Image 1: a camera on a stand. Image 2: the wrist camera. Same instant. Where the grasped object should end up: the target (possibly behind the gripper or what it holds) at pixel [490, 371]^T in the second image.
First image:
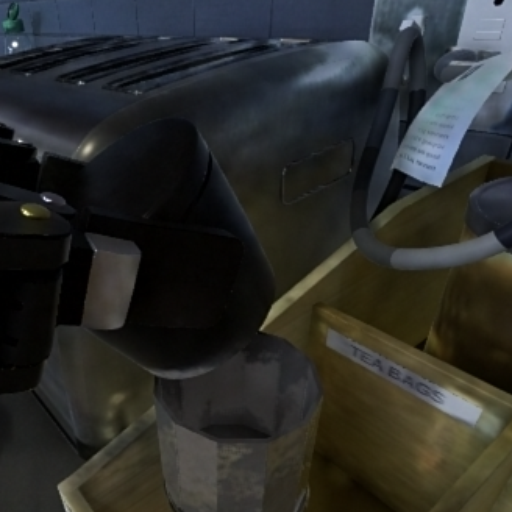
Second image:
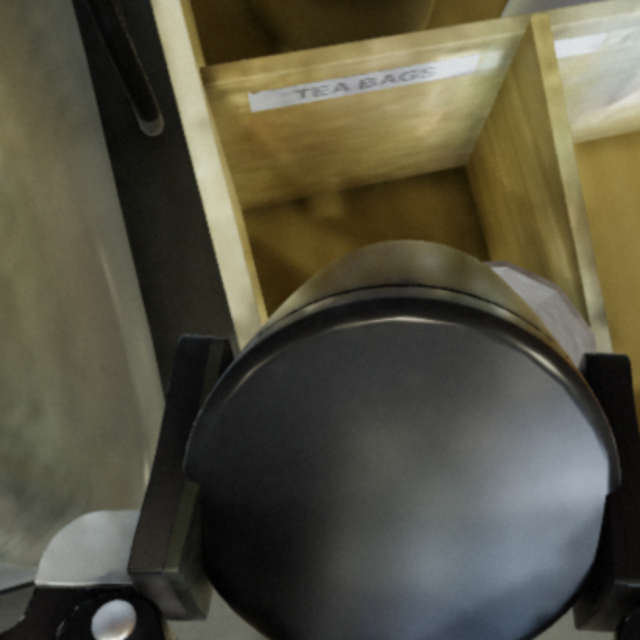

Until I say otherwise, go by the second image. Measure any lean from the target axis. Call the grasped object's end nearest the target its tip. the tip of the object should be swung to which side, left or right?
left

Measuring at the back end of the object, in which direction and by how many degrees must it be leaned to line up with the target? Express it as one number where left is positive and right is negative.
-5°

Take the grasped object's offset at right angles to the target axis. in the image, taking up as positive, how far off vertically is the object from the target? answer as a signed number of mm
-1 mm

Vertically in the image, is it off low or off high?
Low

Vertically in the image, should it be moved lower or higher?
Higher

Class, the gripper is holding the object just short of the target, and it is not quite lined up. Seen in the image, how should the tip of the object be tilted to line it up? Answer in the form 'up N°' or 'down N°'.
down 30°

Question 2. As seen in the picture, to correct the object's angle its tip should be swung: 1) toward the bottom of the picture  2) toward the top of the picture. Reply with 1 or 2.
1

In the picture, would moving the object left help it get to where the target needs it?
No
